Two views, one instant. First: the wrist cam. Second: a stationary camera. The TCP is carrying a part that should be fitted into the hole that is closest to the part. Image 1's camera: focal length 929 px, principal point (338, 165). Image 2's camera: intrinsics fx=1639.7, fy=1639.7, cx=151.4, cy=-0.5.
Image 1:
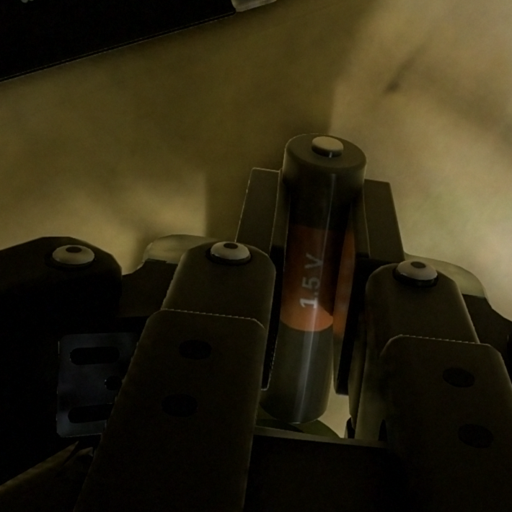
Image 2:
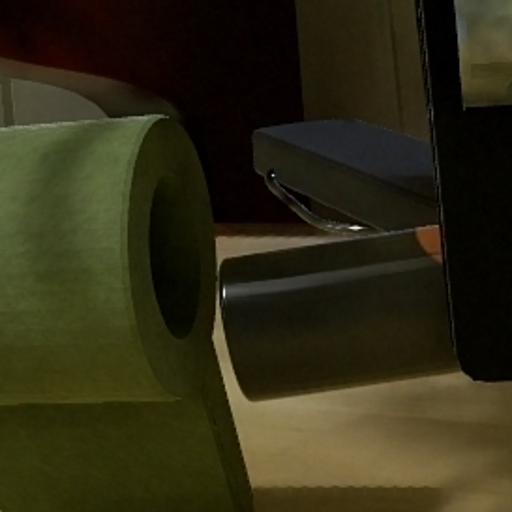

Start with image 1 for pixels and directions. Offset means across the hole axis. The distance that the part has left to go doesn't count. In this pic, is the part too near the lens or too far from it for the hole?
Too far

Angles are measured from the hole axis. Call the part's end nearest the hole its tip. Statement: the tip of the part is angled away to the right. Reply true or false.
true

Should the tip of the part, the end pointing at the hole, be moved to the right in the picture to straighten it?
No

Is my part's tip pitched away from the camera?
Yes.
